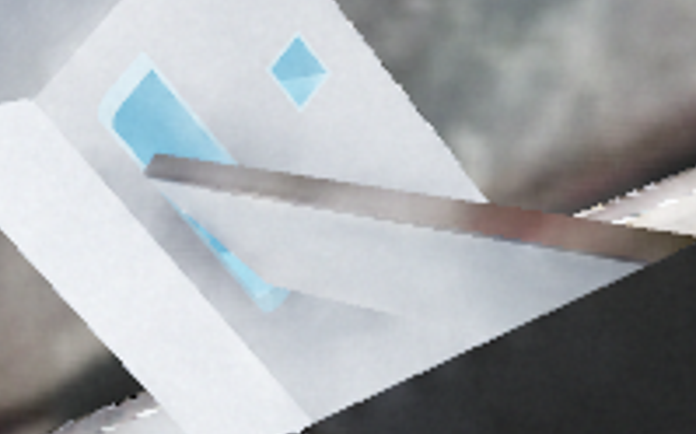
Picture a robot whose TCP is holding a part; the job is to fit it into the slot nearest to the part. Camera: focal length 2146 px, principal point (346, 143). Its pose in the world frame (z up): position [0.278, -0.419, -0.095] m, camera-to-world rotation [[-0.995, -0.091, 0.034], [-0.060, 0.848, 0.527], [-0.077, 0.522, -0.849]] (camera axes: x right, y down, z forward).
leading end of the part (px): (208, 220)
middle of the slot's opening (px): (207, 187)
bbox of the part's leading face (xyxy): [139, 152, 278, 282]
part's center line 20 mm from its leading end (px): (335, 247)
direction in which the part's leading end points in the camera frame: [-0.59, -0.08, 0.80]
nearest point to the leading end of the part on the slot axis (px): (214, 186)
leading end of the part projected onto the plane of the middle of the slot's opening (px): (201, 220)

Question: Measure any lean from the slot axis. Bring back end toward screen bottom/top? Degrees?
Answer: Toward screen top, 9°

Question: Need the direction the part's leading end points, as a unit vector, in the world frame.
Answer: [0.62, 0.39, -0.68]

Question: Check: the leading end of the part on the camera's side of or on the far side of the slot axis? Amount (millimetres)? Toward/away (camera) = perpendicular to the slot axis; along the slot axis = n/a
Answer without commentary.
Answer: camera's side, 1.1 mm

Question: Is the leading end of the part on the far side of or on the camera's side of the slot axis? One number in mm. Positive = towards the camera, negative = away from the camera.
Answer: 1.1

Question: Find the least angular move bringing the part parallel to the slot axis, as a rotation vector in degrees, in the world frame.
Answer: [7, -5, 4]

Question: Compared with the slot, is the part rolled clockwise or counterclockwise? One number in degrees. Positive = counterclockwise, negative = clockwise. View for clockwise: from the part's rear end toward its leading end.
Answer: 11

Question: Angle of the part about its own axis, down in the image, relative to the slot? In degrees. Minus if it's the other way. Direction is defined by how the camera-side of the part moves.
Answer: 11

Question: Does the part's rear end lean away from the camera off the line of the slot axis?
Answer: no

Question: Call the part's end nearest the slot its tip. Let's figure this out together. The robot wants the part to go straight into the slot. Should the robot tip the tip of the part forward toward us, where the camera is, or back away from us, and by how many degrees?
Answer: Forward toward us, 3 degrees.
